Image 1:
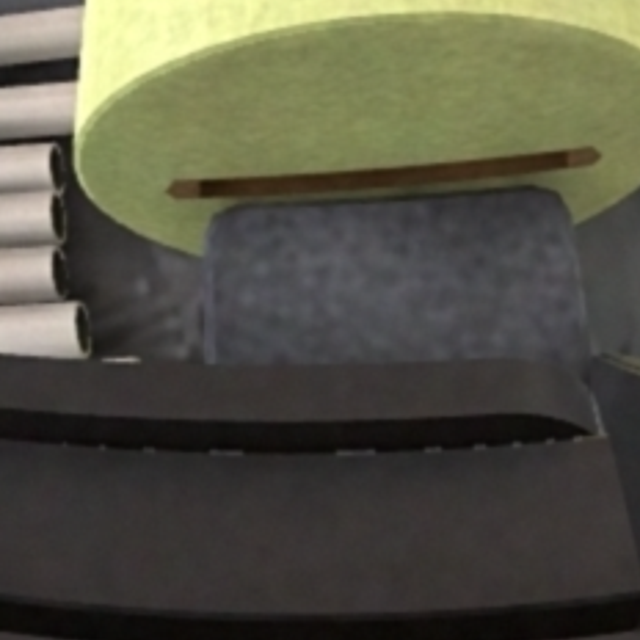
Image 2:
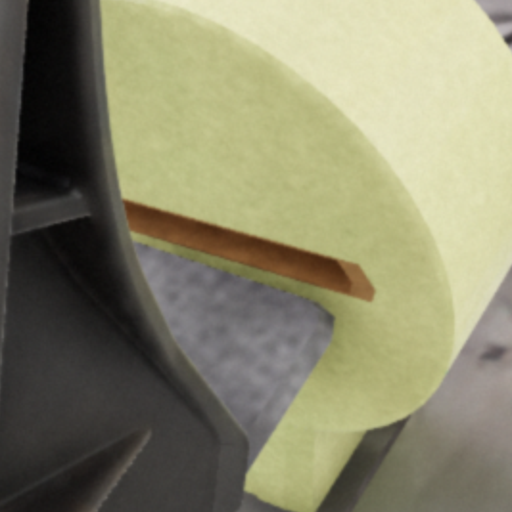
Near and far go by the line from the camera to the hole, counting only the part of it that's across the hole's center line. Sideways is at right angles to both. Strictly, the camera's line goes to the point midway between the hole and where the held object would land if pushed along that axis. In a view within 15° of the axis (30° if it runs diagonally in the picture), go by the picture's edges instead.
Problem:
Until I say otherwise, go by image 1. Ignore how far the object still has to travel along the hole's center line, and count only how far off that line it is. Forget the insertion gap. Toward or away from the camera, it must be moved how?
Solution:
Toward the camera
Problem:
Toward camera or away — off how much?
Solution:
6.2 mm away from the camera.
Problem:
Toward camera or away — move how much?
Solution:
6.2 mm toward the camera.
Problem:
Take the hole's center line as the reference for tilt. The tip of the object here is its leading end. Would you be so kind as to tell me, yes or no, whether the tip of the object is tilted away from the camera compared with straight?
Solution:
No
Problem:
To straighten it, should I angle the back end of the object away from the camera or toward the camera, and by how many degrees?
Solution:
Toward the camera, 5 degrees
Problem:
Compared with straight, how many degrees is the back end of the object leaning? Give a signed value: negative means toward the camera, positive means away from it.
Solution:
+5°
